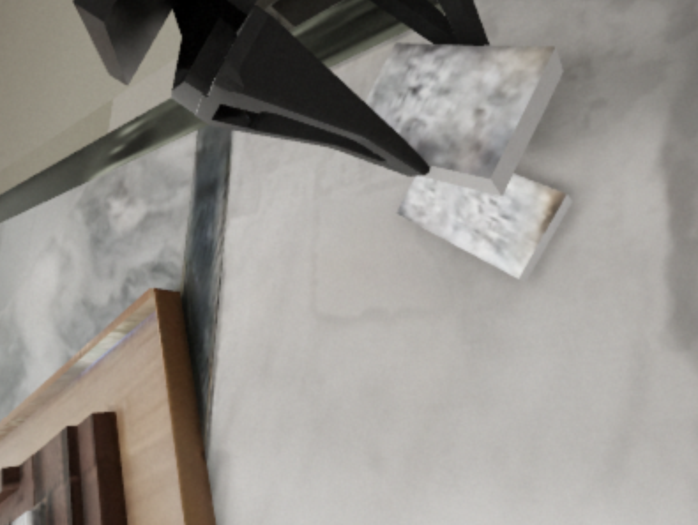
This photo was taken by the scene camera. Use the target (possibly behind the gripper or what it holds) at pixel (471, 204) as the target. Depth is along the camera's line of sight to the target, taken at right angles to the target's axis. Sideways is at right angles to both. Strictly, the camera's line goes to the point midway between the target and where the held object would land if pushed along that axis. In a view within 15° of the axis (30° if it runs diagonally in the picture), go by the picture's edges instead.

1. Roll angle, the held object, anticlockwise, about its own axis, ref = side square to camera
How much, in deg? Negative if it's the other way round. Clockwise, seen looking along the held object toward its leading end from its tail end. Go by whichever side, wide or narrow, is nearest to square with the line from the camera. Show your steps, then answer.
Across its leading end, its midline runs from x=421, y=176 to x=477, y=66
Square to the camera, that would run from x=400, y=160 to x=503, y=78
So it's rolled about 35° anticlockwise
So: 35
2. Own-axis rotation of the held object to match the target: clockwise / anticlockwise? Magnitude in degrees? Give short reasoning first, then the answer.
Across its leading end, its midline runs from x=421, y=176 to x=477, y=66
Matched to the target, that would run from x=415, y=174 to x=483, y=67
So it's rolled about 8° anticlockwise
So: clockwise, 8 degrees
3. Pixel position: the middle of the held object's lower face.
x=449, y=121
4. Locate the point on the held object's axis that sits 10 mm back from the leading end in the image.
x=438, y=105
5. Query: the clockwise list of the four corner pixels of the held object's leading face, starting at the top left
x=409, y=63, x=563, y=71, x=502, y=196, x=358, y=160
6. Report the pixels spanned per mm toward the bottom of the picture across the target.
2.1
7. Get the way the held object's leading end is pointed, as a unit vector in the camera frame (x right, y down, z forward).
[0.50, 0.30, 0.81]
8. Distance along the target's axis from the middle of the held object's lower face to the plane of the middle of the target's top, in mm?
47.5 mm
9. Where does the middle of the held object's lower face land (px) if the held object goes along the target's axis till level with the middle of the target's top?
x=494, y=167
